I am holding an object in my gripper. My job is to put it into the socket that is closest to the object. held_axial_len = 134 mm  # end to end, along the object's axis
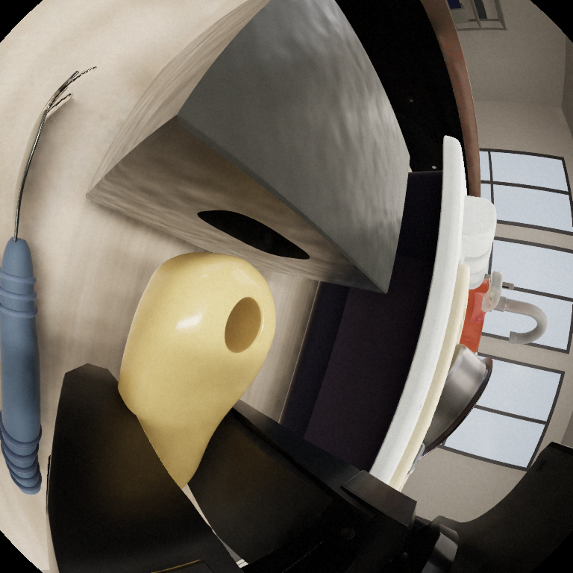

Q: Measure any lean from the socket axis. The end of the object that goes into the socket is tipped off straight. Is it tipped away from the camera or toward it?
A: away

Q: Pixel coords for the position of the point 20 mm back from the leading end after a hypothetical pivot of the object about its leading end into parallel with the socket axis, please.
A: (206, 358)

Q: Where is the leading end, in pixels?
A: (234, 260)

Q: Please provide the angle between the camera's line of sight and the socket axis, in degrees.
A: 76.5

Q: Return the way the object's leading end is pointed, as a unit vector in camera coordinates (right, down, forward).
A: [0.32, -0.91, 0.26]

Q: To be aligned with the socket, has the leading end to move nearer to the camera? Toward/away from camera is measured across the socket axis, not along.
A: No

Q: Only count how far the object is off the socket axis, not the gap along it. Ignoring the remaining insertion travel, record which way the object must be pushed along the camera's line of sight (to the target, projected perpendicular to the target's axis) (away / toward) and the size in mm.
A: Away, 7.7 mm

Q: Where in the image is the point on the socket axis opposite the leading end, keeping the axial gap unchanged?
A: (247, 268)

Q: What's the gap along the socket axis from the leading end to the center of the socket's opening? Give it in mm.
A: 7.4 mm

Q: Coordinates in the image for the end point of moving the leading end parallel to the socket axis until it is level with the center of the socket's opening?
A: (246, 224)

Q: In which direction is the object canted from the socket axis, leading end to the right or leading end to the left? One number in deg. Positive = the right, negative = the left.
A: 4.6

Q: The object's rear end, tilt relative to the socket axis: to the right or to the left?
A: Left

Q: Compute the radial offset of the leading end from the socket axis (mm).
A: 8.2
